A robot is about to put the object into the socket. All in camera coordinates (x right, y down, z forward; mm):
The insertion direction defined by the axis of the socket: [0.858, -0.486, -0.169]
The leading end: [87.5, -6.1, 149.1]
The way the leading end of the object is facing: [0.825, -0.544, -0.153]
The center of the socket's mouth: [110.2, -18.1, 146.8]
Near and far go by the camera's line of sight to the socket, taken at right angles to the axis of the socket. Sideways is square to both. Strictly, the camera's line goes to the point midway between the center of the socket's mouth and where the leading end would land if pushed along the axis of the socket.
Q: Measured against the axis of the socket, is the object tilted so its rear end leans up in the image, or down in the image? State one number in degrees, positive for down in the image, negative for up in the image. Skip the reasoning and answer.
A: 4
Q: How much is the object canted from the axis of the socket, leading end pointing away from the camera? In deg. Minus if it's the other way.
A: 0
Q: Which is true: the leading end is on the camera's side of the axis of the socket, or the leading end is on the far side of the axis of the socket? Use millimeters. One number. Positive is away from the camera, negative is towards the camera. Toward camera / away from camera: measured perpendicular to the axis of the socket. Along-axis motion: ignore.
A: -2
